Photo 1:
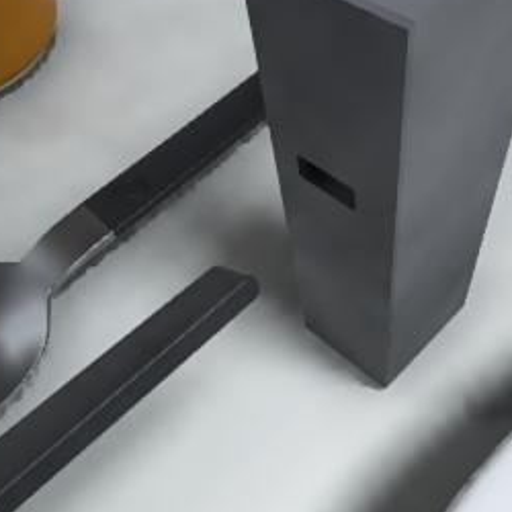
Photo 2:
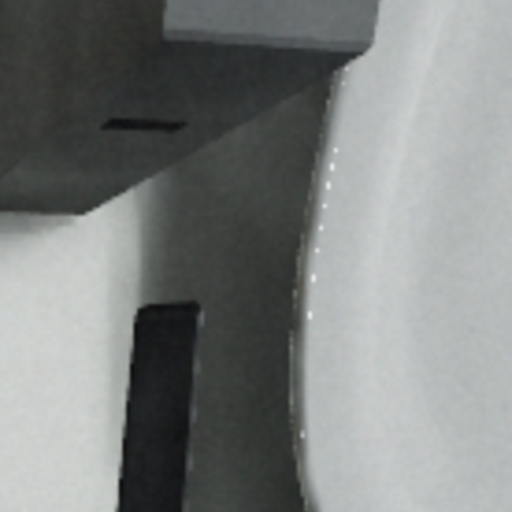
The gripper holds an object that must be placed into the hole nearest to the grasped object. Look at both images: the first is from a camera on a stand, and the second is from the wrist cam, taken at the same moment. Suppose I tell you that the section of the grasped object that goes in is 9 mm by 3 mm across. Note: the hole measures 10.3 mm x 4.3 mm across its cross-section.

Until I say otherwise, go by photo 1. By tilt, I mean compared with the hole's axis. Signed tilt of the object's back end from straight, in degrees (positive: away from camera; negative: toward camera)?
-2°
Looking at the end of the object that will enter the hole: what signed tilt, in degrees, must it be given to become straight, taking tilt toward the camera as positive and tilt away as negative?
2°
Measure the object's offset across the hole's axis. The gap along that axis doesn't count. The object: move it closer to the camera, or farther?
Farther
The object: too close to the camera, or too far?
Too close
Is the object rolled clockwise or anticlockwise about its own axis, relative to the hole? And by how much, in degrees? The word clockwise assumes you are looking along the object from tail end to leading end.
30 degrees anticlockwise
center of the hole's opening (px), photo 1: (325, 182)
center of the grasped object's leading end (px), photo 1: (243, 274)
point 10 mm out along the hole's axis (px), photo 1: (273, 230)
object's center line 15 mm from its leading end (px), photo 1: (145, 355)
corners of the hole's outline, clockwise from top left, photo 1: (296, 153), (355, 190), (355, 212), (299, 175)
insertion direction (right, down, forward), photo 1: [0.70, -0.68, 0.23]
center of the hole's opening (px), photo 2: (145, 125)
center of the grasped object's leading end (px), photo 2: (169, 303)
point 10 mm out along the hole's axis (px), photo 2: (137, 226)
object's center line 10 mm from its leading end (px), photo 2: (161, 392)
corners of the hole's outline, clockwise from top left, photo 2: (98, 128), (111, 118), (192, 122), (176, 132)
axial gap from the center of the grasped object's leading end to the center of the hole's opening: 18.5 mm
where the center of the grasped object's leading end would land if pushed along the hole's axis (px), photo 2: (186, 118)
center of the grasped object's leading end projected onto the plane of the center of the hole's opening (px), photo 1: (346, 178)
